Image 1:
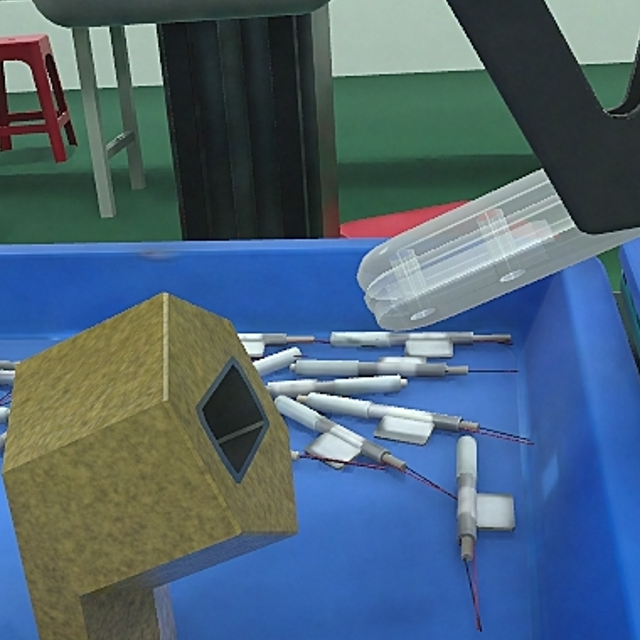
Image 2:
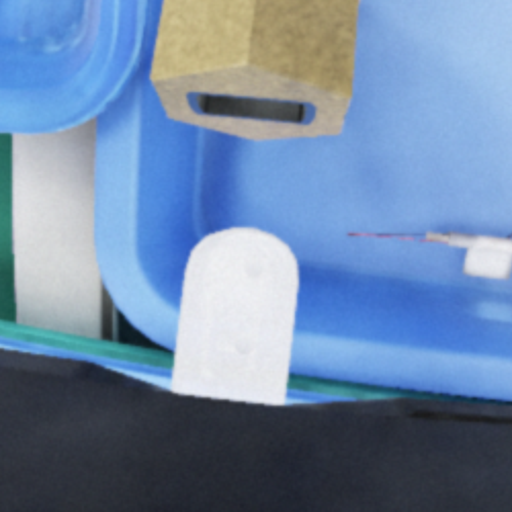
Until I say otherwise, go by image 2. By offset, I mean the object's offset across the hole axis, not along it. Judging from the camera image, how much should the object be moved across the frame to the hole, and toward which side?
2.0 mm toward the left
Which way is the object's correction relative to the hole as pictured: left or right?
Left
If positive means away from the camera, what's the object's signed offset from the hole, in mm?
-7.9 mm
